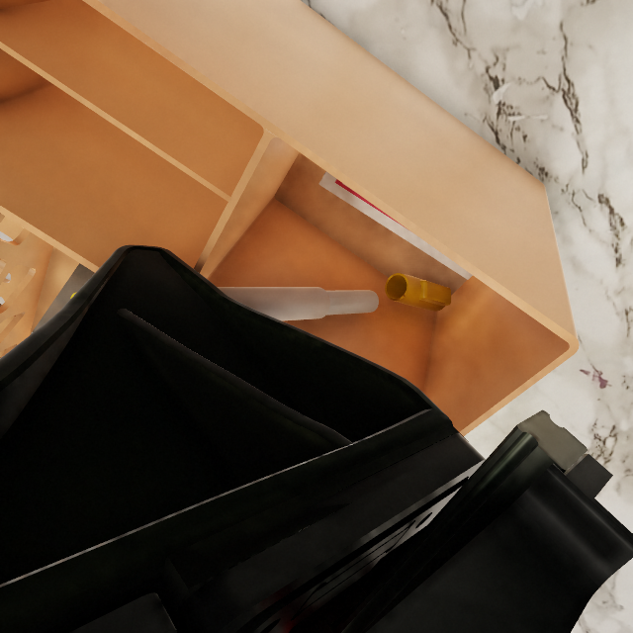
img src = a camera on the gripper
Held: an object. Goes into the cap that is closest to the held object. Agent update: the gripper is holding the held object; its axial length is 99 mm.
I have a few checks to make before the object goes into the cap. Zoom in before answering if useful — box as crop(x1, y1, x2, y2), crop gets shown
crop(300, 240, 440, 380)
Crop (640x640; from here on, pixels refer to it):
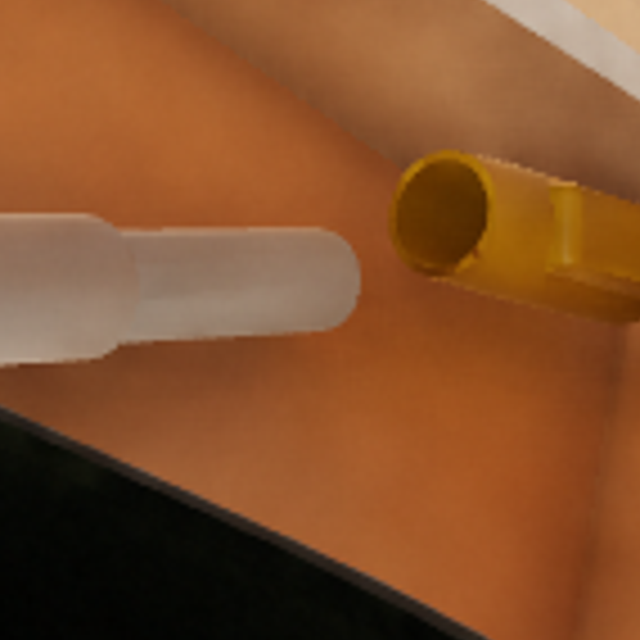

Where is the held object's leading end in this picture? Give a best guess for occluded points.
x=319, y=280

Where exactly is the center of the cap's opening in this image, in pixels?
x=441, y=213

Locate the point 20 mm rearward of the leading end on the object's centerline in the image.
x=143, y=285

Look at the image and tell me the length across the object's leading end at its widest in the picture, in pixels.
102

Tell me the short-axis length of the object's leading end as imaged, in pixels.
81

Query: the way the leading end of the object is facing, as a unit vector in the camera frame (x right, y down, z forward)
[0.68, -0.04, 0.74]

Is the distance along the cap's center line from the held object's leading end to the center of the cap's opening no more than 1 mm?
No

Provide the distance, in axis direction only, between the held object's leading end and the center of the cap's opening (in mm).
8.4

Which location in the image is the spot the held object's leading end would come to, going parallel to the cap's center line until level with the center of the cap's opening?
x=382, y=294

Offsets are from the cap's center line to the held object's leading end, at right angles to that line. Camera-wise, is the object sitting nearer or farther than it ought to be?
farther

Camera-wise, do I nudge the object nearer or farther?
nearer

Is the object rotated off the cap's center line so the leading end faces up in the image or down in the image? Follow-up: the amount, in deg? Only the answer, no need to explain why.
9 deg up

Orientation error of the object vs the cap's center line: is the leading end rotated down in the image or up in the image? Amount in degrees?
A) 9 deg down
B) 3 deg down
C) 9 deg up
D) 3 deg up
C

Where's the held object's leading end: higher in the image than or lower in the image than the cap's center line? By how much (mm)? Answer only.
7.1 mm lower

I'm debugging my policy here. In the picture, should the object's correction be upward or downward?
Upward
